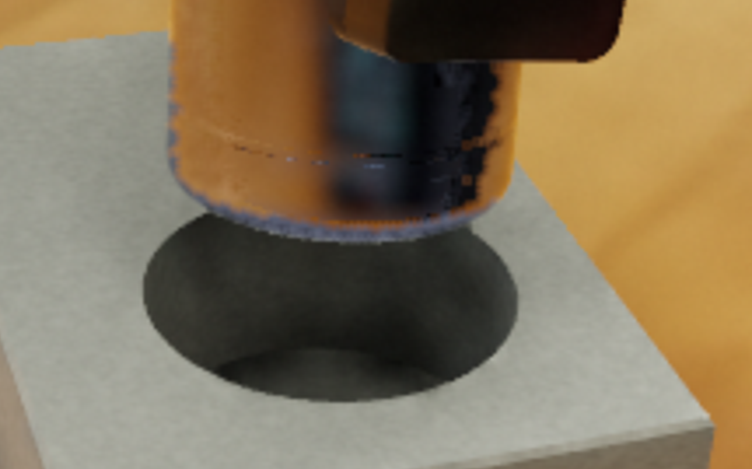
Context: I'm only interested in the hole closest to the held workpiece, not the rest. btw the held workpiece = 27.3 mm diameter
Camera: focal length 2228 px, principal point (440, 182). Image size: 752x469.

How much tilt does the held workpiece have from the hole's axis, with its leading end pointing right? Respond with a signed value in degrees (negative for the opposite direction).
0
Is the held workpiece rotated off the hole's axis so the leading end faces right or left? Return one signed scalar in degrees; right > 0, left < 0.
0
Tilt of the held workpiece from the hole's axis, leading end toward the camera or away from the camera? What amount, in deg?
11° toward
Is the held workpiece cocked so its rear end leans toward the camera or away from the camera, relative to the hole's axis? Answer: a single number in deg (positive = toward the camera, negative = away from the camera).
-11
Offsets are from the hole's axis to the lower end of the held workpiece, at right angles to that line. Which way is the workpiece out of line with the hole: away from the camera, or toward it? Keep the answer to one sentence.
It is out of line away from the camera.
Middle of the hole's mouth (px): (331, 289)
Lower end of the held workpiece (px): (338, 186)
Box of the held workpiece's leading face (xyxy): [168, 130, 506, 251]
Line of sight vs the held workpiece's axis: 69°
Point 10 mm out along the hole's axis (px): (337, 182)
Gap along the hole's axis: 8.5 mm
